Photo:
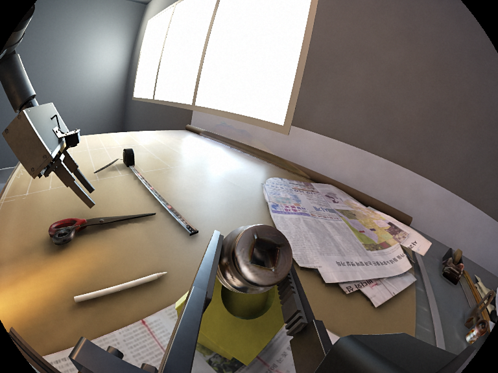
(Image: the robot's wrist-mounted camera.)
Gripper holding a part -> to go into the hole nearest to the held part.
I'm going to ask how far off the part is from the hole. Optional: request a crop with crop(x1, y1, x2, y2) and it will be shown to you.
crop(160, 150, 350, 340)
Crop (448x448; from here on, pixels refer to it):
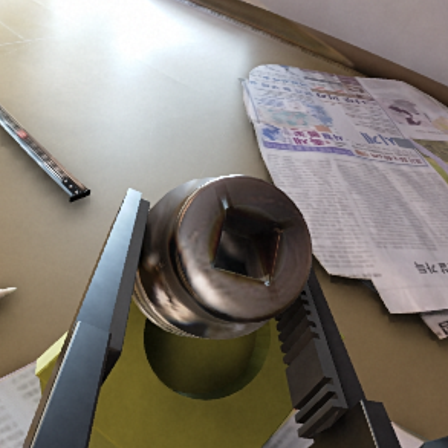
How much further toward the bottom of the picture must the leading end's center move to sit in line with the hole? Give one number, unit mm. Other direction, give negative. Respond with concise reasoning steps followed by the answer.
Leading end at (195, 266), hole at (210, 336)
Gap along the axis ≈ 18.8 mm
Pushed straight in, it lands at (177, 270)
Its miss has a component of 66.3 px toward the top of the picture
Scale that way ≈ 2.9 px/mm
Offset = 66.3 / 2.9 = 22.9 mm
Final answer: 22.9
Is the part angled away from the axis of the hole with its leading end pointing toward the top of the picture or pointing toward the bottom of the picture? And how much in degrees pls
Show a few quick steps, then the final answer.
Leading end at (195, 266)
30 mm back along its center line: (234, 251)
If it were straight, that would be at (234, 256)
The difference has a component of 4.9 px toward the top of the picture
At about 4.11 px/mm, that's 4.9 / 4.11 = 1.2 mm
Its back end leans asin(1.2 / 30) = 2° that way, so its leading end points toward the bottom of the picture
Final answer: down, 2°
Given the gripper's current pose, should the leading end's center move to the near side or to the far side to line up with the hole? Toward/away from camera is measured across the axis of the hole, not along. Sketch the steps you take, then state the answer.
Leading end at (195, 266), hole at (210, 336)
Gap along the axis ≈ 18.8 mm
Pushed straight in, it lands at (177, 270)
Its miss has a component of 33.2 px to the near side
Scale that way ≈ 2.87 px/mm
Offset = 33.2 / 2.87 = 11.6 mm
Final answer: far side
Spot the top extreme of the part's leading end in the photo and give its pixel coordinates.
(195, 197)
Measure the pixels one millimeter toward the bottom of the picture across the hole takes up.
2.9
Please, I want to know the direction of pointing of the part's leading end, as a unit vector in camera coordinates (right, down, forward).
[-0.34, 0.46, 0.82]
